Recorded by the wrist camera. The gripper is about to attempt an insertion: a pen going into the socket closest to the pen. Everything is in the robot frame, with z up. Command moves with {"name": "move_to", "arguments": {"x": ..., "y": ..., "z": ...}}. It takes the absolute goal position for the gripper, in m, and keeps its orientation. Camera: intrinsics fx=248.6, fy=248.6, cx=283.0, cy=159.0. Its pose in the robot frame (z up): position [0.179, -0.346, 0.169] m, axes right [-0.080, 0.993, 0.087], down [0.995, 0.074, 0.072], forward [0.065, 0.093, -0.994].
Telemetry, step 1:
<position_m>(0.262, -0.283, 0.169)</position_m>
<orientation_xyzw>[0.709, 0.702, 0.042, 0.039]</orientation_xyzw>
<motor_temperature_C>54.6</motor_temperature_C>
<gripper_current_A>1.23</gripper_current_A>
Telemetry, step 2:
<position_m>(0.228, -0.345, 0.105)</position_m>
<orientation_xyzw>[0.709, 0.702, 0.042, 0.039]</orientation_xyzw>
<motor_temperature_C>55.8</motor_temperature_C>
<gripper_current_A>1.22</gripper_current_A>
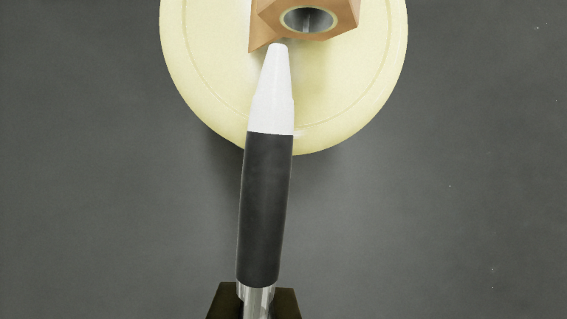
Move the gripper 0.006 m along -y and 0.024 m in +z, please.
{"name": "move_to", "arguments": {"x": 0.228, "y": -0.351, "z": 0.129}}
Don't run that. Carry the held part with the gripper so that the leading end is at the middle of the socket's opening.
{"name": "move_to", "arguments": {"x": 0.221, "y": -0.339, "z": 0.103}}
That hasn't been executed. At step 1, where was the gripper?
(0.262, -0.283, 0.169)
